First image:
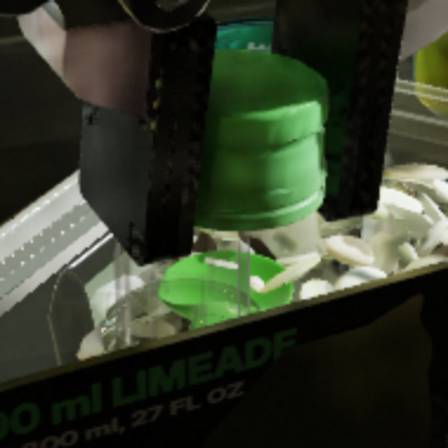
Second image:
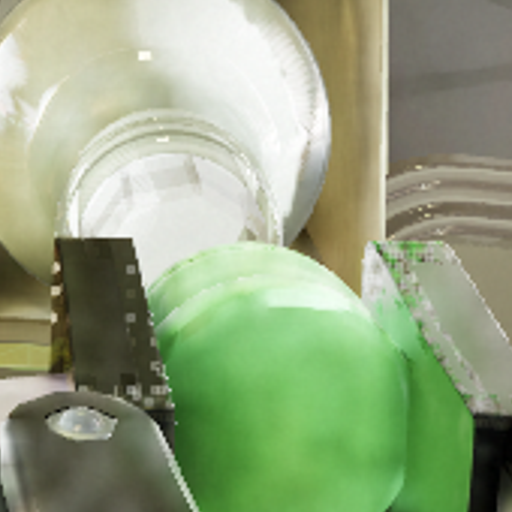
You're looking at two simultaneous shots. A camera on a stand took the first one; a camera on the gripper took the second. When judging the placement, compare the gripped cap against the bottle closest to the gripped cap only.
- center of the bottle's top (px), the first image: (182, 243)
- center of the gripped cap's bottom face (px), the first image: (235, 194)
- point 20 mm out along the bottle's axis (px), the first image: (180, 119)
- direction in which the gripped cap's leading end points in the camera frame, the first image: [-0.06, 0.93, 0.36]
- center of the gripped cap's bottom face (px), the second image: (242, 368)
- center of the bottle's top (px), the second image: (180, 279)
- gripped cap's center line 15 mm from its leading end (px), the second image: (270, 421)
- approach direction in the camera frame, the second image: [0.06, -0.21, 0.98]
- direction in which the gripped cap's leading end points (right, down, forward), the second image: [0.01, -0.17, 0.99]
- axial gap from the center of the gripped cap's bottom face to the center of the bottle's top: 9.4 mm
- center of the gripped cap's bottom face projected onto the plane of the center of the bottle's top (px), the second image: (232, 336)
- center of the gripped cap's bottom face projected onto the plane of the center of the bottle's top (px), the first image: (235, 251)
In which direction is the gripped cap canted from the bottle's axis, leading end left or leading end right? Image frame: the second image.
left
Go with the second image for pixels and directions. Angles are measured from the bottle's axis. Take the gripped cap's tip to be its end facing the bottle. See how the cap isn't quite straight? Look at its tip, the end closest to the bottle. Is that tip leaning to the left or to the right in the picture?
Left
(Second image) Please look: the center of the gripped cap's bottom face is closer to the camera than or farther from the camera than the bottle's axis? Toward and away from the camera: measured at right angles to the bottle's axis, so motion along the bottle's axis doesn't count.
farther
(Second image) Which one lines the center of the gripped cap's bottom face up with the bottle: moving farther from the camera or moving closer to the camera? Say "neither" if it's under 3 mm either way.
closer
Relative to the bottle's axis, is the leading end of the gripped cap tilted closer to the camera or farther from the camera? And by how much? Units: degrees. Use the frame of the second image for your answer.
farther, 1°
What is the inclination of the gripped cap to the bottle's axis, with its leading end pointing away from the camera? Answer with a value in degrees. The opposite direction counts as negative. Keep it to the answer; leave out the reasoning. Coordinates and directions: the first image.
-3
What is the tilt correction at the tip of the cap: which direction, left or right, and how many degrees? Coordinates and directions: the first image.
Right, 2°
